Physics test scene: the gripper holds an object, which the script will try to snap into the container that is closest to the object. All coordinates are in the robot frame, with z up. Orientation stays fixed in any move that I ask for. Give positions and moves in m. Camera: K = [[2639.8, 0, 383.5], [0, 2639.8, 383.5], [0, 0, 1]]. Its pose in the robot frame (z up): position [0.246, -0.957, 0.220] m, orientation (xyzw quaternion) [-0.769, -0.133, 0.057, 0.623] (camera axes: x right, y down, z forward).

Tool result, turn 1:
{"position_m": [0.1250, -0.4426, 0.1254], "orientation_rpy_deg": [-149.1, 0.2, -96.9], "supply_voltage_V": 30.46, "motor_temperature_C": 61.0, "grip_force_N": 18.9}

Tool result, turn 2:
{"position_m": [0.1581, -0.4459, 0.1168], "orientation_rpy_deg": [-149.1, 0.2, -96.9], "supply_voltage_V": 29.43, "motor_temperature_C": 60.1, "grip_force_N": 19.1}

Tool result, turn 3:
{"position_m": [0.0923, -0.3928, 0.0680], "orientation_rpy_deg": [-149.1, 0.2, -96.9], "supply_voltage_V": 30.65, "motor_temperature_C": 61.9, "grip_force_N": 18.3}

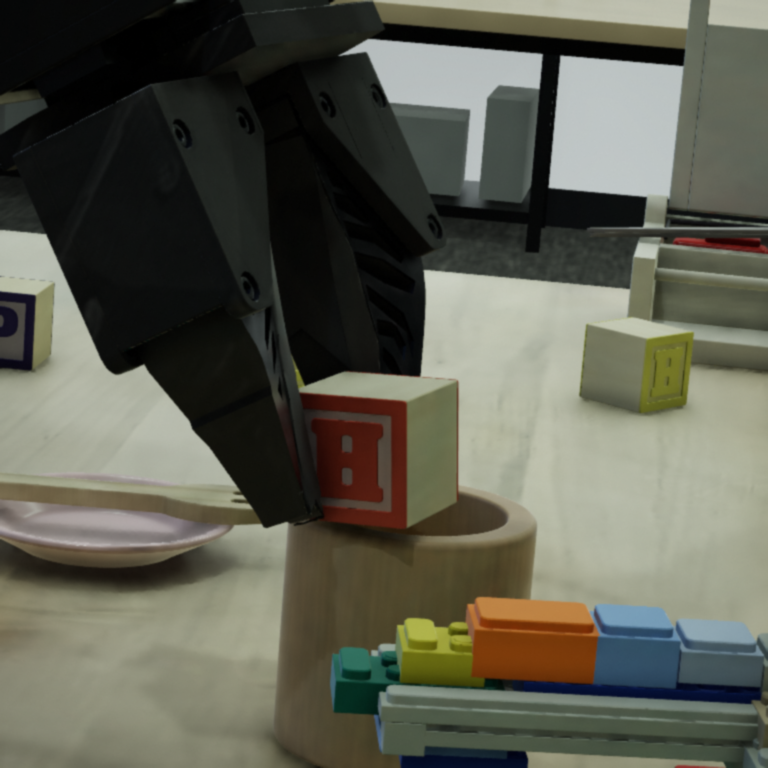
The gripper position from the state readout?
[0.0923, -0.3928, 0.0680]
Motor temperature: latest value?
61.9 C
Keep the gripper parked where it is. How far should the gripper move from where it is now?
[0.0000, 0.0000, 0.0000]
